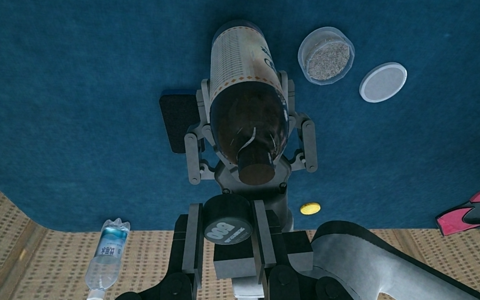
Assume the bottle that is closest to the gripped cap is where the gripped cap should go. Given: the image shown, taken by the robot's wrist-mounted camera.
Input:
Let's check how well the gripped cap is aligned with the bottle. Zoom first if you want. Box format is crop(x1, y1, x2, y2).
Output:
crop(130, 120, 280, 270)
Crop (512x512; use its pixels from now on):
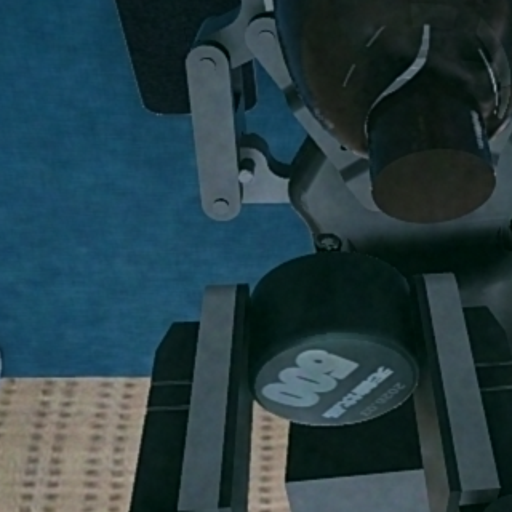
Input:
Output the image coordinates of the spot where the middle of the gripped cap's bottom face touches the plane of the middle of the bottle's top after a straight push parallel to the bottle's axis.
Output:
[327, 201]
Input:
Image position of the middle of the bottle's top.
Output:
[433, 188]
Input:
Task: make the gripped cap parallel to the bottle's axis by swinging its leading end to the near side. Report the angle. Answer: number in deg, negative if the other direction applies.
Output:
7
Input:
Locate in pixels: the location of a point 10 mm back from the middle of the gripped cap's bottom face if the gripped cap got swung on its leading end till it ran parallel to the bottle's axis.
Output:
[332, 356]
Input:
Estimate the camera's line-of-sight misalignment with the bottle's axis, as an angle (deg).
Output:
54
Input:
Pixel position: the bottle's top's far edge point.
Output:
[433, 224]
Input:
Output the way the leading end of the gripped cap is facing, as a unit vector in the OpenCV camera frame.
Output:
[-0.08, -0.64, 0.76]
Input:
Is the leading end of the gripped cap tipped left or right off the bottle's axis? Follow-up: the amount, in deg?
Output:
1 deg left
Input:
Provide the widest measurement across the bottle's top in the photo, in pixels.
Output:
125
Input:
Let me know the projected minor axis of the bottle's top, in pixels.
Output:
74
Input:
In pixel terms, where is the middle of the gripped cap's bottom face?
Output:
[330, 302]
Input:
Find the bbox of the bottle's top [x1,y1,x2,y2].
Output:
[371, 148, 495, 224]
